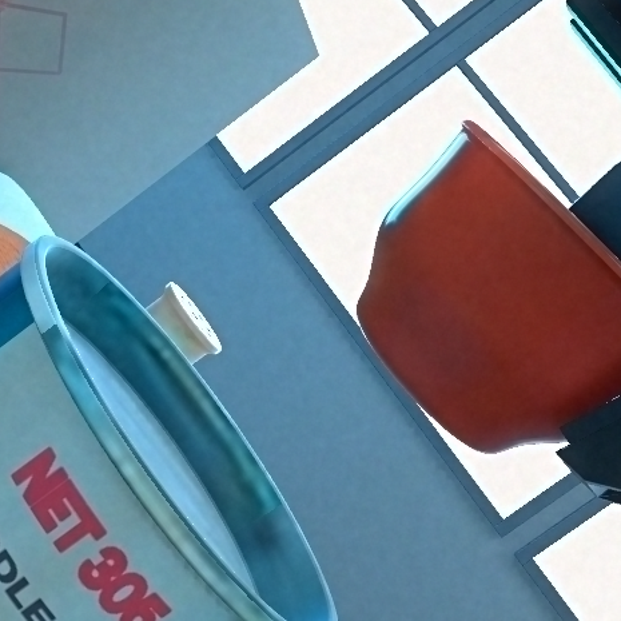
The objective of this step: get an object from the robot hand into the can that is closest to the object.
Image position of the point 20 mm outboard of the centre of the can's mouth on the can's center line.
[315, 338]
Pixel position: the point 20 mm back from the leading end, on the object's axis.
[520, 292]
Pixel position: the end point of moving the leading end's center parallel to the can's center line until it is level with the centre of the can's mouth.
[272, 488]
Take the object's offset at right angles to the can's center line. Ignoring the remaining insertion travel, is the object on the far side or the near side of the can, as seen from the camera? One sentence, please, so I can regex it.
It is on the far side.
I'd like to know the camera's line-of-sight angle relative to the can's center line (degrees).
79
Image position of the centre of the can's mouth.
[192, 429]
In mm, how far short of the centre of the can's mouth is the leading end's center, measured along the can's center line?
27 mm
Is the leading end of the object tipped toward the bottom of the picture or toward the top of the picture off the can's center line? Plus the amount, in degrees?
6 degrees down
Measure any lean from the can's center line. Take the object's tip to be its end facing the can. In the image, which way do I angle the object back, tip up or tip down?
Tip up
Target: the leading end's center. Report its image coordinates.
[416, 384]
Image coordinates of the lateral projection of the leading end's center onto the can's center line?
[356, 308]
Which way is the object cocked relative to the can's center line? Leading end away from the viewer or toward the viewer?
away
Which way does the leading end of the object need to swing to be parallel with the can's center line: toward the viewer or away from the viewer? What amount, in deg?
8 degrees toward
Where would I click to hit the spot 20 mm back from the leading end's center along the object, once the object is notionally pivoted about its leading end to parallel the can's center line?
[529, 303]
